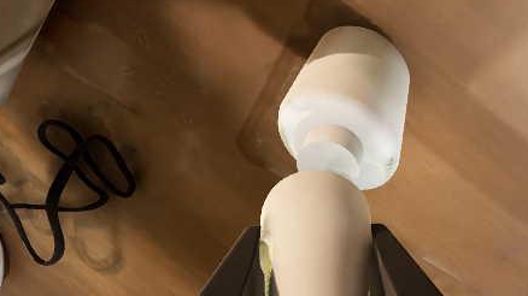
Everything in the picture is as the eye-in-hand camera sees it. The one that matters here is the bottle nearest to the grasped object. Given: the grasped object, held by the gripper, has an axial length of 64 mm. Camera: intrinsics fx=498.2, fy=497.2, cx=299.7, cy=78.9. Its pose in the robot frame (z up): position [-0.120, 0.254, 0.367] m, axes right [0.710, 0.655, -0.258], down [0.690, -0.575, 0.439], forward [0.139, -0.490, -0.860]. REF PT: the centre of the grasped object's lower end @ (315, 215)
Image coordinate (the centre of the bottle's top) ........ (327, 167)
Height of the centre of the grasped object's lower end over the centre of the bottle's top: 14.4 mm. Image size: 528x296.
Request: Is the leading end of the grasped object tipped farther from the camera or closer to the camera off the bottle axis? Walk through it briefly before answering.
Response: Leading end at (315, 215)
20 mm back along its center line: (315, 278)
If it were straight, that would be at (291, 285)
The difference has a component of 12.7 px closer to the camera
At about 3.56 px/mm, that's 12.7 / 3.56 = 3.6 mm
Its back end leans asin(3.6 / 20) = 10° that way, so its leading end points farther from the camera
Answer: farther

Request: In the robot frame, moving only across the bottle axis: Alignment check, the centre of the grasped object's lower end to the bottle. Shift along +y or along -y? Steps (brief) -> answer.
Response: Move right ≈ -1.2 mm, along [0.88, 0.48, 0.00]
Move farther from the camera ≈ -2.4 mm, along [0.48, -0.88, 0.00]
y: -1.2 × 0.48 + -2.4 × -0.88 = 1.5 mm
Answer: +y

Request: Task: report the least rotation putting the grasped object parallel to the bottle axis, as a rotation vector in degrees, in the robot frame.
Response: [14, -5, 0]

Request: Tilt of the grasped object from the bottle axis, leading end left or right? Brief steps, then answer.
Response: Leading end at (315, 215)
20 mm back along its center line: (315, 278)
If it were straight, that would be at (291, 285)
The difference has a component of 20.0 px right
At about 5.33 px/mm, that's 20.0 / 5.33 = 3.8 mm
Its back end leans asin(3.8 / 20) = 11° that way, so its leading end points left
Answer: left

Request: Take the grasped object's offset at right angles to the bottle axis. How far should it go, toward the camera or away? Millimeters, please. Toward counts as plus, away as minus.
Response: +2.4 mm

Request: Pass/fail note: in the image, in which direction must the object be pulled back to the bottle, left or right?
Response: Left

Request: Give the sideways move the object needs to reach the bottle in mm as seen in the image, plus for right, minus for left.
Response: -1.2 mm

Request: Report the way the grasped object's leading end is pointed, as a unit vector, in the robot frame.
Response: [-0.08, -0.25, -0.97]

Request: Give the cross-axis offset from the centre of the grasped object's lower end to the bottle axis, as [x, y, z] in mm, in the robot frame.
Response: [-2.2, 1.6, 0.0]
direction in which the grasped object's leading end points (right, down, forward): [0.03, -0.34, 0.94]
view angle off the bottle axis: 38°
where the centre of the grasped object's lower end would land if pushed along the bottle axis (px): (329, 176)
